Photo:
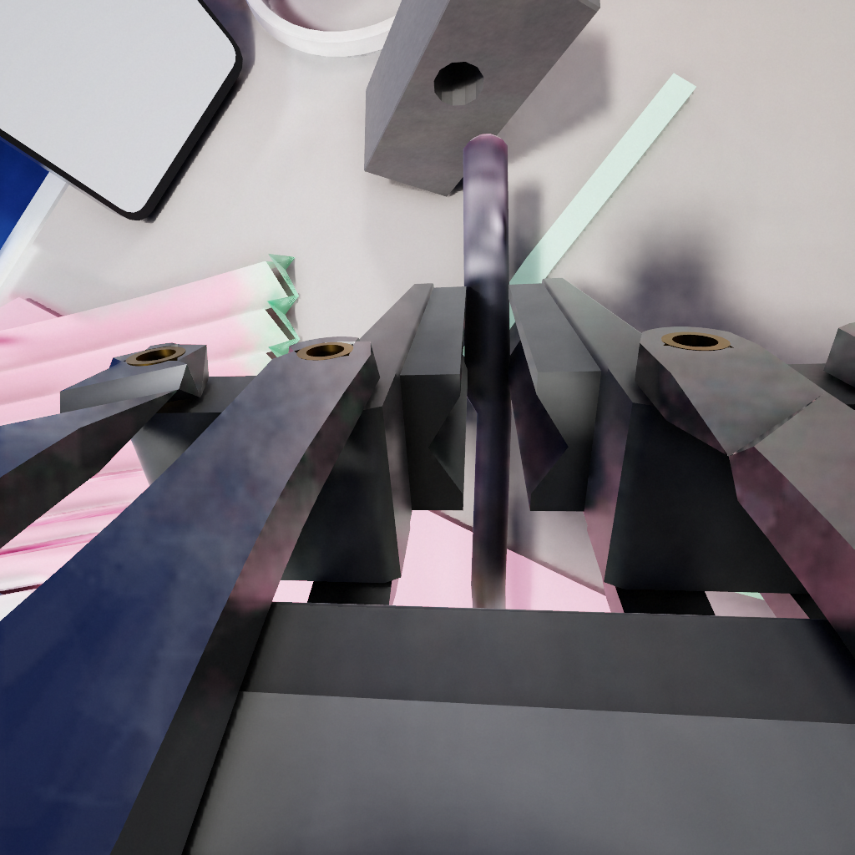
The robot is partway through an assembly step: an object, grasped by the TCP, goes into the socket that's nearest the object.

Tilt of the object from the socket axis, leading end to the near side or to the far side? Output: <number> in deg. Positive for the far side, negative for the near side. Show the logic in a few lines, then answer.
Leading end at (485, 143)
50 mm back along its center line: (485, 345)
If it were straight, that would be at (489, 339)
The difference has a component of 7.6 px to the far side
At about 1.38 px/mm, that's 7.6 / 1.38 = 5.5 mm
Its tail end leans asin(5.5 / 50) = 6° that way, so its leading end points to the near side
=> -6

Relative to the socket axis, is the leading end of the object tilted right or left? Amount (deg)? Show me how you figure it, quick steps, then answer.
Leading end at (485, 143)
50 mm back along its center line: (485, 345)
If it were straight, that would be at (489, 339)
The difference has a component of 3.1 px left
At about 4.27 px/mm, that's 3.1 / 4.27 = 0.7 mm
Its tail end leans asin(0.7 / 50) = 1° that way, so its leading end points right
=> right, 1 degree

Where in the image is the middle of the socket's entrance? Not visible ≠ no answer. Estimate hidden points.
(458, 84)

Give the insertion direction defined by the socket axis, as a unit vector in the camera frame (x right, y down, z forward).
[0.00, -0.99, 0.15]

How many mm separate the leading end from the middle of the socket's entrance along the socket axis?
17.6 mm

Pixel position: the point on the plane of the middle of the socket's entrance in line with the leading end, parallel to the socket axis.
(484, 80)

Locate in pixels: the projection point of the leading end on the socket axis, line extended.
(459, 147)
